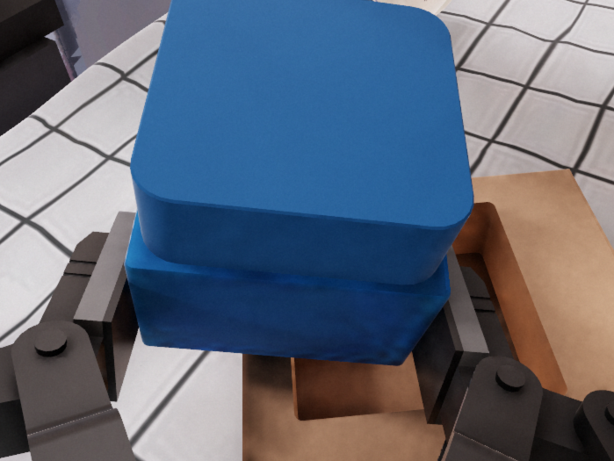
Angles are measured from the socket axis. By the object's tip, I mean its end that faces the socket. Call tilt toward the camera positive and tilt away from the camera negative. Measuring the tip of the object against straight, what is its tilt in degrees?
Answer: -8.9°
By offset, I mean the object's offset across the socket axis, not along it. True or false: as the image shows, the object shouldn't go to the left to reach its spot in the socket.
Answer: True
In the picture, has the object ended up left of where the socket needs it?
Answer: Yes
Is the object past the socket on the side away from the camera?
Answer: Yes
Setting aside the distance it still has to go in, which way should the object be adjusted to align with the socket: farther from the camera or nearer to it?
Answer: Nearer
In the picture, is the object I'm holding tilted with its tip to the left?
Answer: Yes
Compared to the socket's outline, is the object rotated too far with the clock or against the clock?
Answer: with
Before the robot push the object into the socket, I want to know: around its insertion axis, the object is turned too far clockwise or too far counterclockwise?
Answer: Too far clockwise
